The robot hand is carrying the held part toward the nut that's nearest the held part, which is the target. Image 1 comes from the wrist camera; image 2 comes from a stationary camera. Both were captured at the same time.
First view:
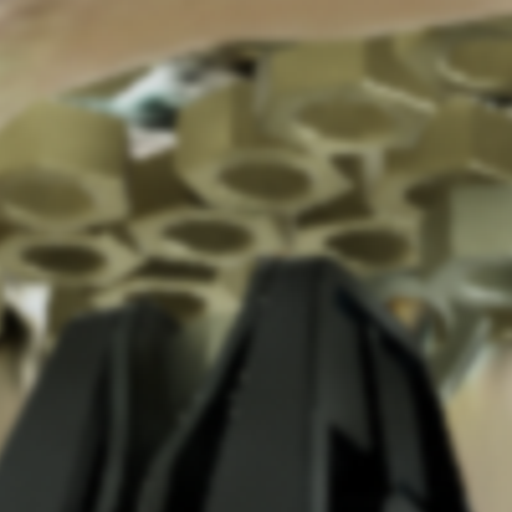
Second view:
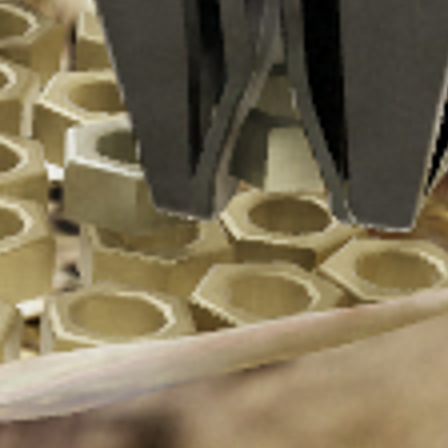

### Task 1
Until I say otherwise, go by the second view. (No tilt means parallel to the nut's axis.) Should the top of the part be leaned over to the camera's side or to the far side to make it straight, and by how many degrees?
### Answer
To the far side, 2.7 degrees.
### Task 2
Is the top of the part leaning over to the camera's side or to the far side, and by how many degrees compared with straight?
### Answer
To the camera's side, 2.7 degrees.
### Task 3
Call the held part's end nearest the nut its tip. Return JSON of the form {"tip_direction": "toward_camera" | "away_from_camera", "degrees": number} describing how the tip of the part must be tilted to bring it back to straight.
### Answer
{"tip_direction": "toward_camera", "degrees": 2.7}
